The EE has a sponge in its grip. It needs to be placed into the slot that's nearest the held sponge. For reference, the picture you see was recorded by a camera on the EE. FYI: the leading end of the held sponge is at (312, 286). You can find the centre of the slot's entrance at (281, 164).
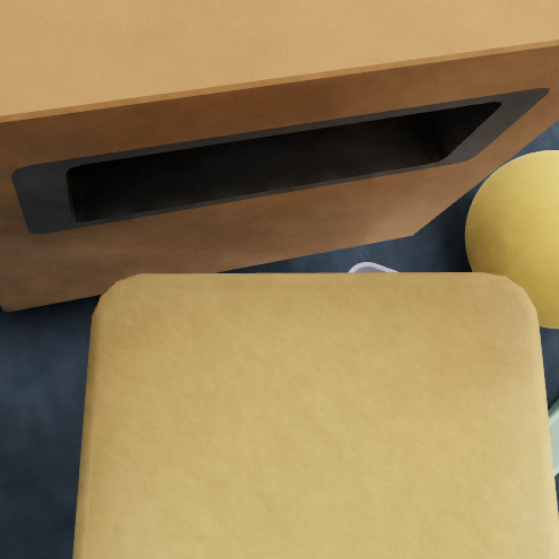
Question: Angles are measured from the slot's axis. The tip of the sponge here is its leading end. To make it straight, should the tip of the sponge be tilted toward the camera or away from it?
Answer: The tip should be tilted 2° toward the camera.

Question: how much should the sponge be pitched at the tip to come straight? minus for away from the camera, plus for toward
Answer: +2°

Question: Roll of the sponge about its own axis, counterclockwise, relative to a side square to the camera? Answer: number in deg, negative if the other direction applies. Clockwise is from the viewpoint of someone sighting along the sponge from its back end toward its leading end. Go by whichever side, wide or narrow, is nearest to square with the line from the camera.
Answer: 0

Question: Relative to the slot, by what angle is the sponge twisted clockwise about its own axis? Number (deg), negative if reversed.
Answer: -13

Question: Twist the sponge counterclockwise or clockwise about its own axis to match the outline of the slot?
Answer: Clockwise

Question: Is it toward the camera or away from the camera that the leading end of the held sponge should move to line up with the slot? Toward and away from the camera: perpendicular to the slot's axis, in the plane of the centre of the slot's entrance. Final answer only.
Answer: Toward

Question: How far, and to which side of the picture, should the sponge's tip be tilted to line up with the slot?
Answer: 13° to the left

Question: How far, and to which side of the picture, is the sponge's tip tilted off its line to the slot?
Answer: 13° to the right

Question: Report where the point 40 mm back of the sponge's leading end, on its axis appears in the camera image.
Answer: (314, 542)

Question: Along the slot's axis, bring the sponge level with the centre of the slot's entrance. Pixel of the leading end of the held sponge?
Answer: (283, 168)
